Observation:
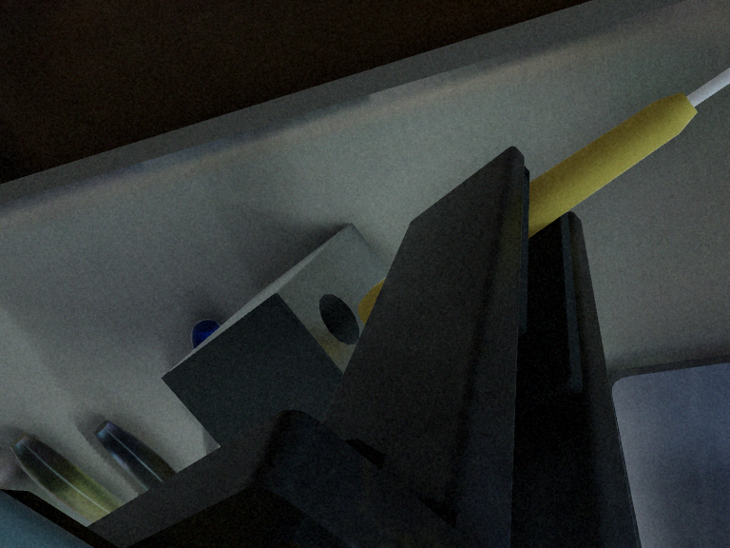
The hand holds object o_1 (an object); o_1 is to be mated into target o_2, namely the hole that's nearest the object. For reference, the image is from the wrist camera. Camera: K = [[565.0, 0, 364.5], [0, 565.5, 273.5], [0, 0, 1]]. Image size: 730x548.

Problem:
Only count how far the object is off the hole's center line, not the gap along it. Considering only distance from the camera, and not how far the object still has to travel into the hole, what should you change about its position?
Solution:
Move it closer to the camera
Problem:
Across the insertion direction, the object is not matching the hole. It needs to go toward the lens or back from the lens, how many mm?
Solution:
Toward the lens, 3.9 mm.
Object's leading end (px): (365, 319)
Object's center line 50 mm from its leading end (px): (527, 210)
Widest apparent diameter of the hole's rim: 58 px
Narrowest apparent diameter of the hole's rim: 30 px
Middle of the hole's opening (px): (339, 318)
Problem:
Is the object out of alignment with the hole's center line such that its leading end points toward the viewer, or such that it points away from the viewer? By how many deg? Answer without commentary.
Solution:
Away, 7.0°
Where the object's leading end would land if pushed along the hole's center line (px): (354, 326)
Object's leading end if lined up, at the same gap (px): (351, 311)
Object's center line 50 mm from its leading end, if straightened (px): (535, 209)
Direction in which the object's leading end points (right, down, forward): [-0.67, 0.49, 0.55]
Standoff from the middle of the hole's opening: 0.0042 m
